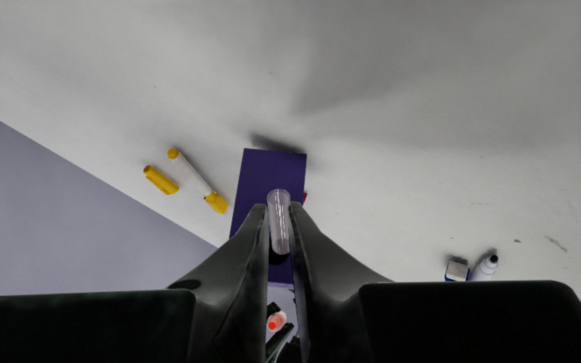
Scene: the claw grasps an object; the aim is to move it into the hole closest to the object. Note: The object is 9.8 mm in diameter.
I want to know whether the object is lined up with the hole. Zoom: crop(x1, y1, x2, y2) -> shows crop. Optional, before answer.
crop(230, 180, 330, 280)
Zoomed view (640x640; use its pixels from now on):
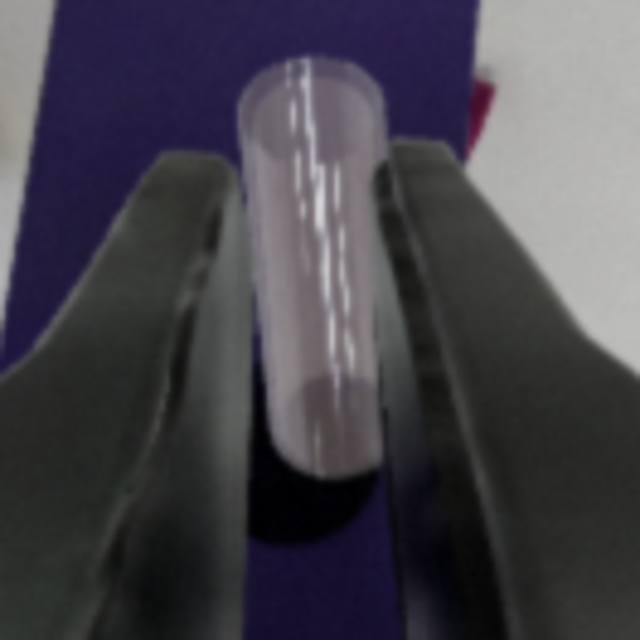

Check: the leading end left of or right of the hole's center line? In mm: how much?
3.7 mm right

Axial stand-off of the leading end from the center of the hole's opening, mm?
Unclear from nearly end-on: probably 0 to 14 mm. A side view would help.

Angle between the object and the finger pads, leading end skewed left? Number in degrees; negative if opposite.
-1.3
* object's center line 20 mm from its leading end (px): (323, 253)
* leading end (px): (336, 421)
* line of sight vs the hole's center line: 11.9°
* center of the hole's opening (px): (288, 449)
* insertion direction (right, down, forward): [-0.02, 0.39, 0.92]
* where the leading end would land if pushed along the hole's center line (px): (336, 436)

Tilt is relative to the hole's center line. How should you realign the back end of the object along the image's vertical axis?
Tilt it down

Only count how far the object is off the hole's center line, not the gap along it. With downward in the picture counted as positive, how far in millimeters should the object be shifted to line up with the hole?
+1.0 mm

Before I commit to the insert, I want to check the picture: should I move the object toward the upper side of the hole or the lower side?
Move it toward the lower side in the picture.
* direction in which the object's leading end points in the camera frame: [0.03, 0.70, 0.71]
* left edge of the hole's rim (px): (193, 448)

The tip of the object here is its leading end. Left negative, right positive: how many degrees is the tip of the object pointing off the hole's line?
2.9°

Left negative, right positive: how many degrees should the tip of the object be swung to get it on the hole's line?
-2.9°
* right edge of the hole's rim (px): (383, 449)
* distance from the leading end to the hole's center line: 3.8 mm
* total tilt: 21.7°
